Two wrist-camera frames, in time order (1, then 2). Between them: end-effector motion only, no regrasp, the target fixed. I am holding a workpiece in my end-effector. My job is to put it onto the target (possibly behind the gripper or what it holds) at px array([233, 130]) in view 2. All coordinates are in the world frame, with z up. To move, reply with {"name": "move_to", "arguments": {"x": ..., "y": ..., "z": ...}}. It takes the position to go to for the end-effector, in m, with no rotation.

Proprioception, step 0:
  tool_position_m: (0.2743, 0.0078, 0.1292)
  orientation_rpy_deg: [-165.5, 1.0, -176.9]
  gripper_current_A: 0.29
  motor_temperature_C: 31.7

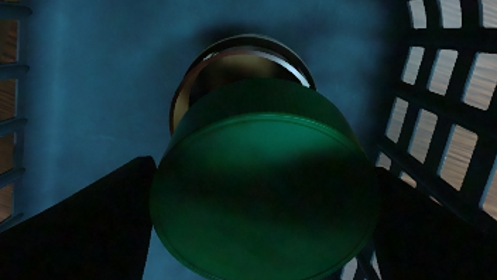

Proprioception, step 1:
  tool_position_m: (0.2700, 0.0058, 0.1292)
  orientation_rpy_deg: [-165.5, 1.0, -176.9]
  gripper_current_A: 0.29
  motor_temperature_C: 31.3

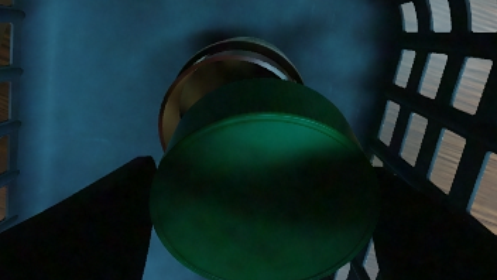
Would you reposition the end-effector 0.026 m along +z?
{"name": "move_to", "arguments": {"x": 0.2700, "y": 0.0058, "z": 0.1552}}
